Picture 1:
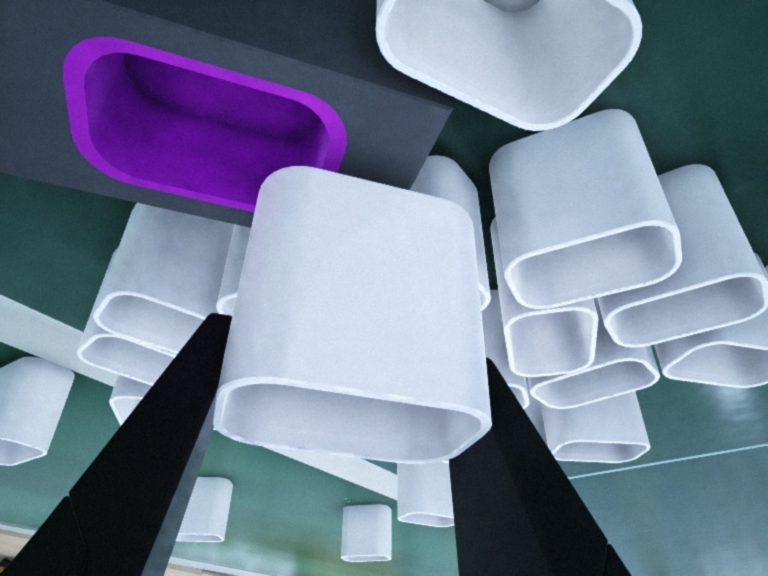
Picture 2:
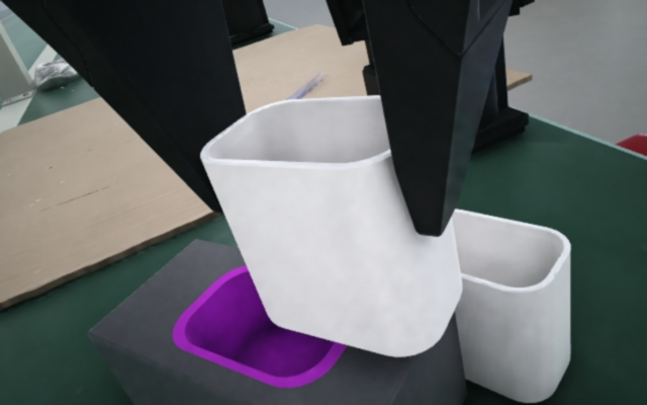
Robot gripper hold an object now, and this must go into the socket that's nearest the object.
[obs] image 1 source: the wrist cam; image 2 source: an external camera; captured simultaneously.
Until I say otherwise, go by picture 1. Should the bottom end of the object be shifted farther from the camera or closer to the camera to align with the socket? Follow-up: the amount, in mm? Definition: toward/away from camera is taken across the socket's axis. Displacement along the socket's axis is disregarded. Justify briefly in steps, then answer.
Picture 1: leading end at (362, 228), socket at (210, 142)
Picture 2: leading end at (361, 297), socket at (267, 316)
Let g be the gap along the axis, d the offset away from picture 1's camera, and s the offset to the right in picture 1
s ≈ 32.6 mm
In picture 1 it looks 6.4 mm out along the axis: 0.68 g + 0.72 d - 0.14 s = 6.4
In picture 2 it looks -4.7 mm out along the axis: 0.77 g - 0.42 d - 0.48 s = -4.7
Solving: g = 14.9 mm, d = 1.2 mm
Answer: 1.2 mm closer
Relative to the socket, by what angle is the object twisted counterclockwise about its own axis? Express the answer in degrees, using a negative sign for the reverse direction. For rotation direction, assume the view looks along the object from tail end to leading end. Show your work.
Across its leading end, its midline runs from (256, 205) to (459, 249)
Matched to the socket, that would run from (257, 203) to (458, 251)
So it's rolled about 2° counterclockwise
Answer: 2
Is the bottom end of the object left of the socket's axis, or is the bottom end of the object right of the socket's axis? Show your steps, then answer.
Leading end at (362, 228), socket at (210, 142)
Gap along the axis ≈ 14.8 mm
Pushed straight in, it lands at (364, 177)
Its miss has a component of 158.0 px right
Scale that way ≈ 4.85 px/mm
Offset = 158.0 / 4.85 = 32.6 mm
Answer: right
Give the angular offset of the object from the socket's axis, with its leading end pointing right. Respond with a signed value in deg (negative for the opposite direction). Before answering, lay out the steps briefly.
Leading end at (362, 228)
30 mm back along its center line: (354, 361)
If it were straight, that would be at (356, 360)
The difference has a component of 2.3 px left
At about 5.77 px/mm, that's 2.3 / 5.77 = 0.4 mm
Its tail end leans asin(0.4 / 30) = 1° that way, so its leading end points right
Answer: 1
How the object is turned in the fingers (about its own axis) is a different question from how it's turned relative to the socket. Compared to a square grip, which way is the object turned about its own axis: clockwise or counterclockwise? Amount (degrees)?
1° clockwise
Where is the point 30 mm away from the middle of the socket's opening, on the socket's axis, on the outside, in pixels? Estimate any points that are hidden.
(177, 257)
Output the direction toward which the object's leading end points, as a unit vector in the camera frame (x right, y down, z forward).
[0.02, -0.82, 0.58]
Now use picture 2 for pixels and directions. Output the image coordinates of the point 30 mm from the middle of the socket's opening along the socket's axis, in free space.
(230, 226)
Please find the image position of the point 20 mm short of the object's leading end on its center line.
(339, 225)
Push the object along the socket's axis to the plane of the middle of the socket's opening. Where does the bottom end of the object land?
(373, 344)
